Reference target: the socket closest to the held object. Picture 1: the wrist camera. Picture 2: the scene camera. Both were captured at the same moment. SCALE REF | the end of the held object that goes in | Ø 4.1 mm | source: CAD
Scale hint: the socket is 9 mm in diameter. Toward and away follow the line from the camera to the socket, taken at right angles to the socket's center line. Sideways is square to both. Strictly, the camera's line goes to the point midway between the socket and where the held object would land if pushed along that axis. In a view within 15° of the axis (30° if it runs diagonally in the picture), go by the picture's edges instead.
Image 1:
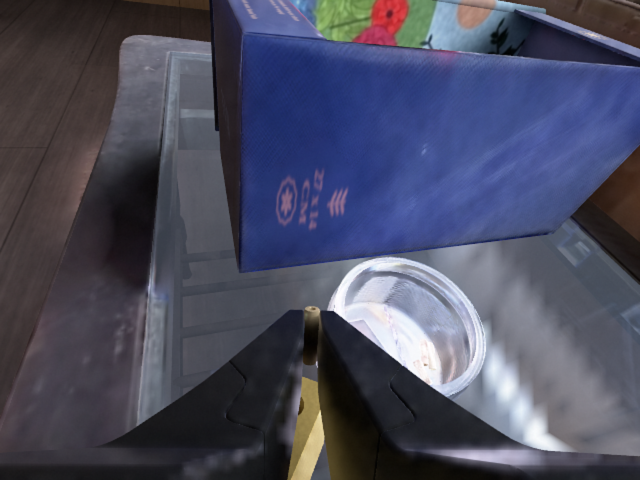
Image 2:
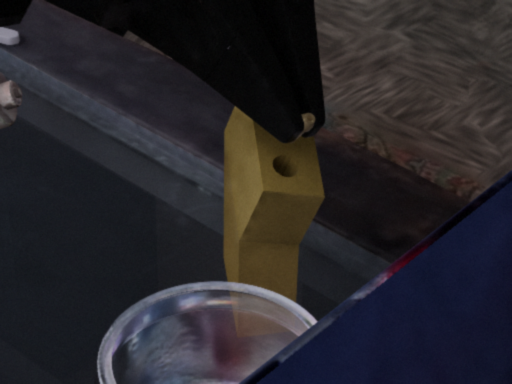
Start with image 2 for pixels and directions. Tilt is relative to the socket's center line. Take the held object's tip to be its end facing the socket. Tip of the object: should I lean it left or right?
Right.

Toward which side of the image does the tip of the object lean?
Left

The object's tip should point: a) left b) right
b

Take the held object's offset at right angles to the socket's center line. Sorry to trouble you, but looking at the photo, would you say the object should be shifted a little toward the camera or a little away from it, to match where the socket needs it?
away

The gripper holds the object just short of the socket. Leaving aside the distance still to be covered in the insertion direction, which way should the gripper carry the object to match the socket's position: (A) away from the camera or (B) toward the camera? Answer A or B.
A

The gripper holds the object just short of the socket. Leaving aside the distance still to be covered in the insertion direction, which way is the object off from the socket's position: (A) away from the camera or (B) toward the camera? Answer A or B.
B

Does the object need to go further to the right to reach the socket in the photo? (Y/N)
Y

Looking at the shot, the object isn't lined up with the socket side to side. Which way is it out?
Left

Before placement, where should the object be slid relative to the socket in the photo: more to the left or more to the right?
It should be slid more to the right.

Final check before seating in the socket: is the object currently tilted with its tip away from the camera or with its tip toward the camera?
It is tilted with its tip 10° away from the camera.
